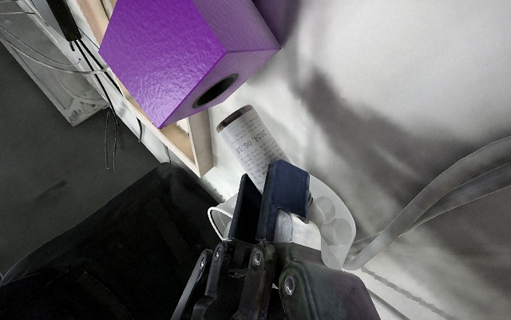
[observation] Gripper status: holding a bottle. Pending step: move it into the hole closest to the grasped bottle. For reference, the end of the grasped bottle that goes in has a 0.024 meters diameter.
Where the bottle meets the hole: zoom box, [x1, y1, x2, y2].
[150, 20, 290, 160]
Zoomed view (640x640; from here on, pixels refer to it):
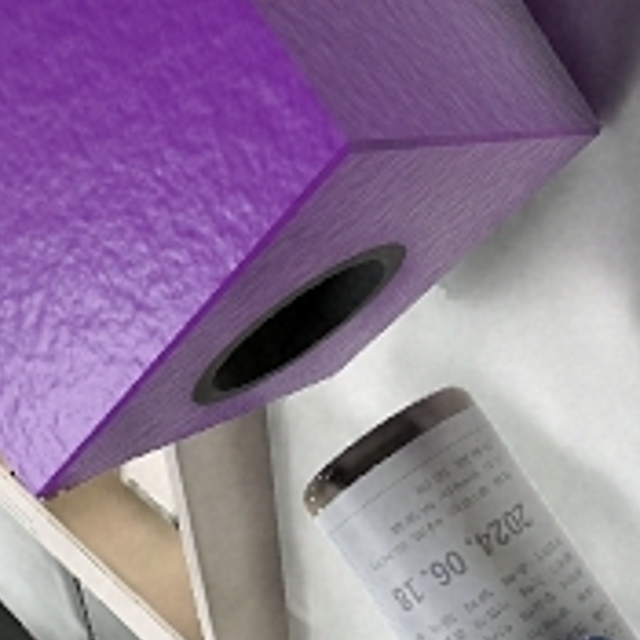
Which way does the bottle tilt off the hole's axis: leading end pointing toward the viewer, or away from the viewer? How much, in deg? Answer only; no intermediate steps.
2.5° away
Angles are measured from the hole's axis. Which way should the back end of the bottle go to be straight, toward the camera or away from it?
Away from the camera, by 2.5°.
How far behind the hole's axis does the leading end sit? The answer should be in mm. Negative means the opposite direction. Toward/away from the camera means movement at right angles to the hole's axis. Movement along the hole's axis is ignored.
-2.5
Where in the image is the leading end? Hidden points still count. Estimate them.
(379, 438)
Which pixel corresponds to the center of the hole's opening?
(300, 327)
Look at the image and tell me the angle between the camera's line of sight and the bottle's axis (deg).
82.8
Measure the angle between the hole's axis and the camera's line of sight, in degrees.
77.9
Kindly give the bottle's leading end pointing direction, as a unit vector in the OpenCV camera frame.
[-0.57, -0.82, -0.10]
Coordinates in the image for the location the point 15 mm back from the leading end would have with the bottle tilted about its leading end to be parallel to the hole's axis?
(452, 541)
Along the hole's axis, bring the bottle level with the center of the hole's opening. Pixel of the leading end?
(297, 323)
